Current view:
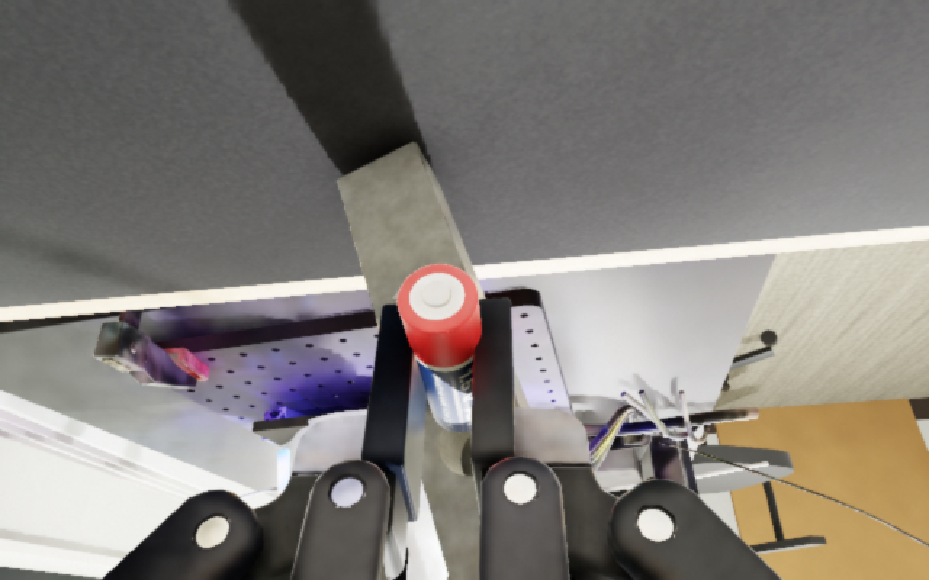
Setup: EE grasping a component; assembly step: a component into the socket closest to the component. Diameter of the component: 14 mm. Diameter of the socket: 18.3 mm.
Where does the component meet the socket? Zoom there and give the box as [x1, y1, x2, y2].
[240, 180, 600, 540]
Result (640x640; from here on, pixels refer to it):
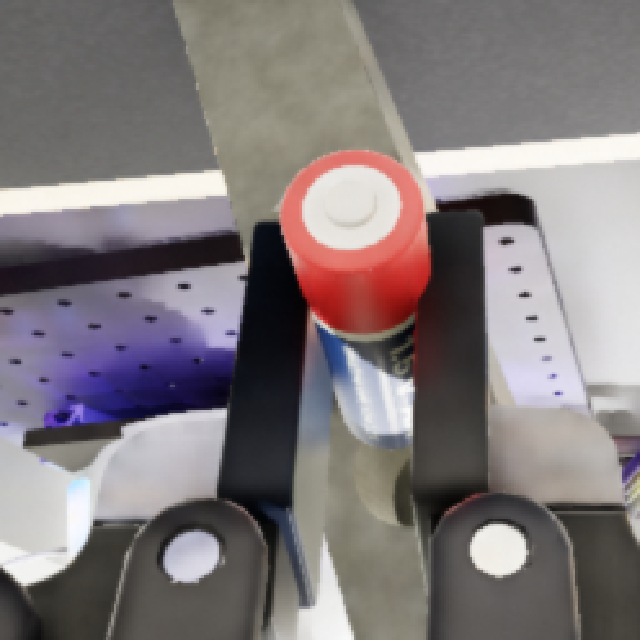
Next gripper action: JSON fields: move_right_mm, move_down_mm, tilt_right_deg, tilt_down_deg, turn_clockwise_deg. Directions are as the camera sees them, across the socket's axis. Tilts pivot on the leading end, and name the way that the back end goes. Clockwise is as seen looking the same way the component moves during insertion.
{"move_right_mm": -6.1, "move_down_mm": 1.7, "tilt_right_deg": -14, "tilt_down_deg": 4, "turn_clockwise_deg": 0}
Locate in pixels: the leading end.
(393, 400)
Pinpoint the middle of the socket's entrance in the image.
(409, 465)
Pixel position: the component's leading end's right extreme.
(445, 400)
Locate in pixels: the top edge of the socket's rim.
(409, 408)
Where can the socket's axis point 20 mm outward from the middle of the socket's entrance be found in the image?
(366, 430)
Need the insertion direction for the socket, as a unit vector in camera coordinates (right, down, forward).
[0.31, 0.45, 0.84]
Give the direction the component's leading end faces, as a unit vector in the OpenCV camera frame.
[0.08, 0.53, 0.84]
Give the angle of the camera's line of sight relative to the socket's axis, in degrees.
23°
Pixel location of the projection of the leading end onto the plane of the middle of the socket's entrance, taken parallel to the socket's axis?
(447, 451)
